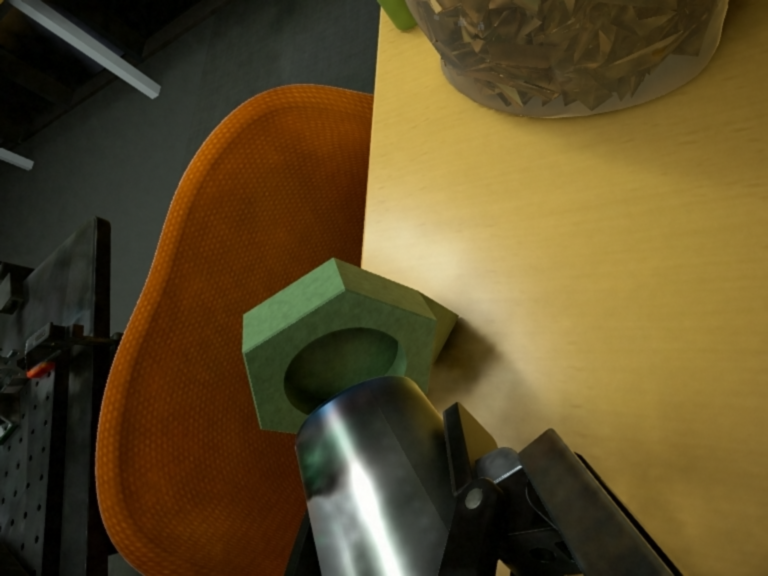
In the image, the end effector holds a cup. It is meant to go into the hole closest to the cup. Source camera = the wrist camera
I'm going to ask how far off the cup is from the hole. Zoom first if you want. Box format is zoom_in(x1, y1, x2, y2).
zoom_in(150, 136, 590, 576)
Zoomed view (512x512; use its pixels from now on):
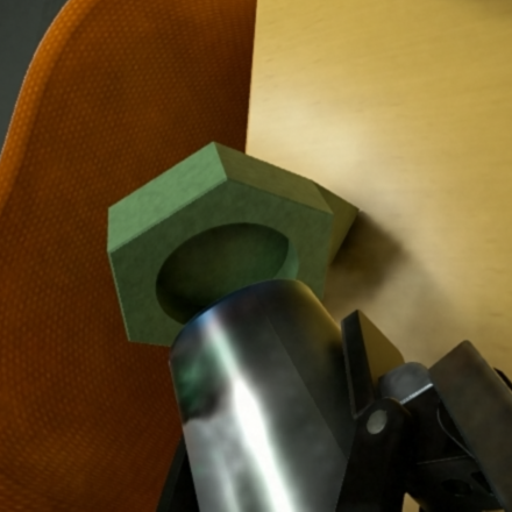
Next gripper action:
Swing the cup's back end 9 degrees left and 13 degrees toward the camera, pivoting on its leading end. Then slide it straight in.
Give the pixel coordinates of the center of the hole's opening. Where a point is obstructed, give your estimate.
(230, 280)
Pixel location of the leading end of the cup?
(241, 324)
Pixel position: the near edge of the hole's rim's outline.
(215, 226)
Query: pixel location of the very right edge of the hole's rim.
(298, 258)
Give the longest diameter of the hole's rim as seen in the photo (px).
146
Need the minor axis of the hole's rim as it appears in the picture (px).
101
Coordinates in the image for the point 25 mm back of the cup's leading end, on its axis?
(273, 392)
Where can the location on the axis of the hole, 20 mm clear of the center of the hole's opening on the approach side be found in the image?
(241, 321)
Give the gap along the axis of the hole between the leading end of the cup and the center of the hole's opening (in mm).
21.3
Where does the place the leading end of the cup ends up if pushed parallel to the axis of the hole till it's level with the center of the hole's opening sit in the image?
(229, 280)
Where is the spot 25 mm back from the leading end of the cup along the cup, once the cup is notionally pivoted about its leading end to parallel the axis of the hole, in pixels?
(260, 390)
